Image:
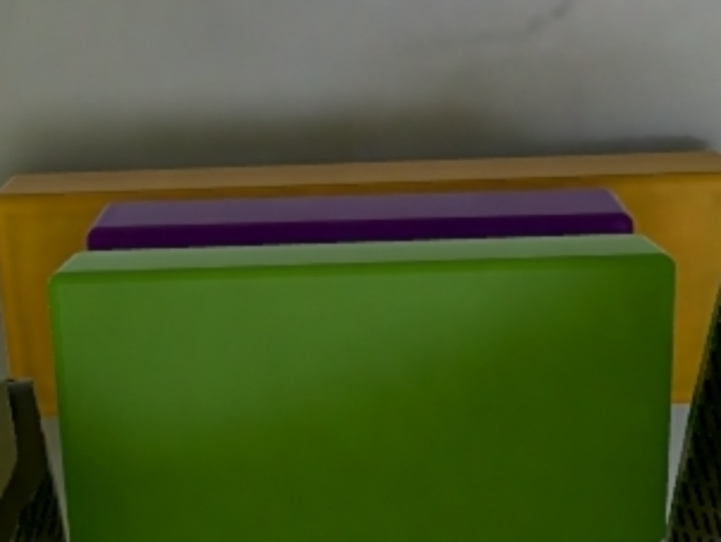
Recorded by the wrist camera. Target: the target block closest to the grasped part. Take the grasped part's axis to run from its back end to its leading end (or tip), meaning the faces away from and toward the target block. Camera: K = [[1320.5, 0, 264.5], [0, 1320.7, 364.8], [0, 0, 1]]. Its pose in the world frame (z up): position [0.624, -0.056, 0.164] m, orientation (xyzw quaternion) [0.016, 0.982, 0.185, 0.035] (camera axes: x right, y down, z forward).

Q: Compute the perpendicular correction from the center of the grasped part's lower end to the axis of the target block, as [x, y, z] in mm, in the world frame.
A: [0.0, -0.2, 0.0]

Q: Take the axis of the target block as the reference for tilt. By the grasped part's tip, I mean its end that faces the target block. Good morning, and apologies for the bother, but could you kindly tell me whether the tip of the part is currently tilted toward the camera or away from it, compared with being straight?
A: Away

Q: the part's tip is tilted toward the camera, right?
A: no

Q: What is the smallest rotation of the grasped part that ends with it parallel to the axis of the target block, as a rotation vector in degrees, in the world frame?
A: [-6, 1, 0]

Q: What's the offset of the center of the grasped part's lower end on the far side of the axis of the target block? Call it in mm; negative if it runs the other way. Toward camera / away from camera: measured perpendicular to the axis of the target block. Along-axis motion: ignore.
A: 0

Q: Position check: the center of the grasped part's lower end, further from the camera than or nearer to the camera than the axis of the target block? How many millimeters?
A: 0 mm

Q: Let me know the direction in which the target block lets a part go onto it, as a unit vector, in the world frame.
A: [0.00, 0.00, -1.00]
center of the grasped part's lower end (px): (358, 378)
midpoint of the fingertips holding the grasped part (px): (360, 385)
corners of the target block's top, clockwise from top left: (80, 226), (640, 212), (624, 466), (104, 473)
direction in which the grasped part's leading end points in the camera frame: [0.06, -0.26, 0.96]
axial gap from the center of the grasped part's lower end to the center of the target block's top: 8 mm
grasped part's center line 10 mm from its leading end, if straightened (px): (359, 415)
